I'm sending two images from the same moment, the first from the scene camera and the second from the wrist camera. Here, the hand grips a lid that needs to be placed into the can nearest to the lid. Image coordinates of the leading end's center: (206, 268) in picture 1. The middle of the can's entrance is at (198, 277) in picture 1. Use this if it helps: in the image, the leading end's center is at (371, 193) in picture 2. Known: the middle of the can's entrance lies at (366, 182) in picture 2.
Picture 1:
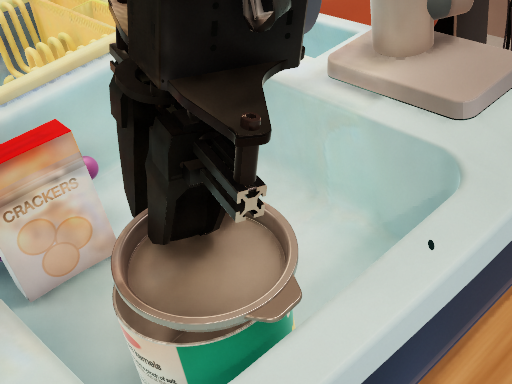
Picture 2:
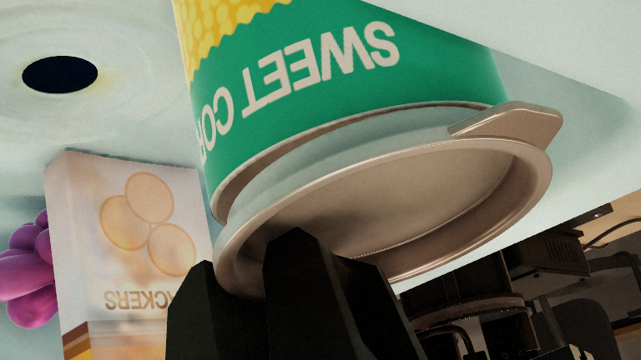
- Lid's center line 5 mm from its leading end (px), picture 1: (205, 258)
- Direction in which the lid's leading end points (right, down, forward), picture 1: [0.05, 0.76, 0.64]
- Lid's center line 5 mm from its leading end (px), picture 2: (379, 217)
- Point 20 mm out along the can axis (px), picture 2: (393, 282)
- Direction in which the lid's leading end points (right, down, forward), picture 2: [-0.27, -0.86, 0.44]
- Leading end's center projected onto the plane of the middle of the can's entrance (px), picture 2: (366, 175)
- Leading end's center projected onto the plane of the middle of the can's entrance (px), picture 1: (208, 276)

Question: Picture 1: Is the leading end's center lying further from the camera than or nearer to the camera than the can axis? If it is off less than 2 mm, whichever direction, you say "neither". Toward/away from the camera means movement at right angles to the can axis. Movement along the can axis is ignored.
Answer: neither

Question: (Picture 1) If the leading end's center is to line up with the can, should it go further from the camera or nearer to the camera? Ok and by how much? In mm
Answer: Further, 1 mm

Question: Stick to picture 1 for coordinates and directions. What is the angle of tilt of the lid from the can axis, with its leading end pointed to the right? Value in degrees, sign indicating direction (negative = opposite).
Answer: -4.7

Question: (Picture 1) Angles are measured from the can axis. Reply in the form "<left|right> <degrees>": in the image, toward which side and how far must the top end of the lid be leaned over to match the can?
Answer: left 4.7

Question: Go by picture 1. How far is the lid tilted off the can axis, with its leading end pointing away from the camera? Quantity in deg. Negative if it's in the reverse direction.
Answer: 4.2

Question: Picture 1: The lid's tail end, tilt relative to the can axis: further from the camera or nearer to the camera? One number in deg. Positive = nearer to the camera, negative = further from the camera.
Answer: 4.2

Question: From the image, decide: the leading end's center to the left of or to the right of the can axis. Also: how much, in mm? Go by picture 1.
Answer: Right, 3 mm

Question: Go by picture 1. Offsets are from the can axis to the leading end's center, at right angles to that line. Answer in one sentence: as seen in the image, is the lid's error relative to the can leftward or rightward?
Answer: Its error is rightward.
